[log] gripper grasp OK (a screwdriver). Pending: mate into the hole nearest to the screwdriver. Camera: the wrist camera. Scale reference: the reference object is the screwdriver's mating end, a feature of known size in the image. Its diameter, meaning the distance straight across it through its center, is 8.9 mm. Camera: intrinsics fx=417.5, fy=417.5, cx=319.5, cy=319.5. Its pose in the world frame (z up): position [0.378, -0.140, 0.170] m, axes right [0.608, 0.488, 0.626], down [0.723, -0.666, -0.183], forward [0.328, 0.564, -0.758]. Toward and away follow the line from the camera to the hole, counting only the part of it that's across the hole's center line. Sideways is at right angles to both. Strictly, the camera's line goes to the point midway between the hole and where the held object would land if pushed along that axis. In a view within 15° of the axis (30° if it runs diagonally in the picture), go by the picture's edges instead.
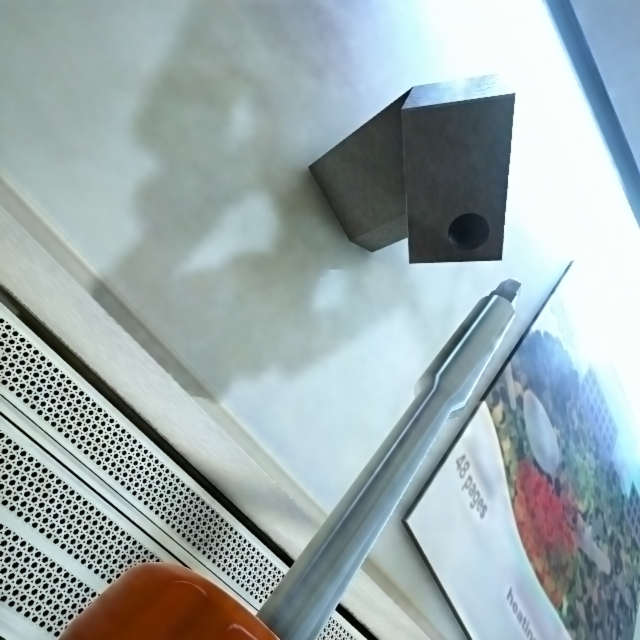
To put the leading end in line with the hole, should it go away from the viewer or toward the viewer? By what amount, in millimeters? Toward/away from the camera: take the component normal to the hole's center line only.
17.3 mm toward
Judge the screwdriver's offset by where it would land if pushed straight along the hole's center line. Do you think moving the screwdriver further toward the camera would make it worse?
No
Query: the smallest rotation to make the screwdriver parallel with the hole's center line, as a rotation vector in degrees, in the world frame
[-12, 6, 16]
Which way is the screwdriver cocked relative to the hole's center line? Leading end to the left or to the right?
right
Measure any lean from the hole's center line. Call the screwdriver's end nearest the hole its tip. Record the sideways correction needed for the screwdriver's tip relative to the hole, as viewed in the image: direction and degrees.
Left, 17°
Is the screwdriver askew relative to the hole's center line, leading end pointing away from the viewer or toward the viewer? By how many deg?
13° away
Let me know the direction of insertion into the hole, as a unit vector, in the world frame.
[0.00, 0.94, -0.34]
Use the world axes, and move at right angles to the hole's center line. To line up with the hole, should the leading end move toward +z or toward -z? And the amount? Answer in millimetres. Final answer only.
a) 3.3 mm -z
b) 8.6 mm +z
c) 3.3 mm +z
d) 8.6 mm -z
a
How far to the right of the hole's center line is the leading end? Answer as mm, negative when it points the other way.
9.0
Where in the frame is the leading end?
(514, 281)
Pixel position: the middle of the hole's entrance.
(468, 232)
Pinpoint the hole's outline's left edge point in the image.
(448, 237)
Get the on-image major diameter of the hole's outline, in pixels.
42
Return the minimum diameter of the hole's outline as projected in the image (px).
36
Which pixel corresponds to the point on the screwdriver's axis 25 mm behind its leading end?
(490, 318)
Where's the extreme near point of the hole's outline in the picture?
(464, 213)
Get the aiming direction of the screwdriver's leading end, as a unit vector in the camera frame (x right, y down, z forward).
[0.56, -0.40, 0.72]
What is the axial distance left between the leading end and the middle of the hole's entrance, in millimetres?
0.4
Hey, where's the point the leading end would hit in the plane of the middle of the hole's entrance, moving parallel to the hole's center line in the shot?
(514, 281)
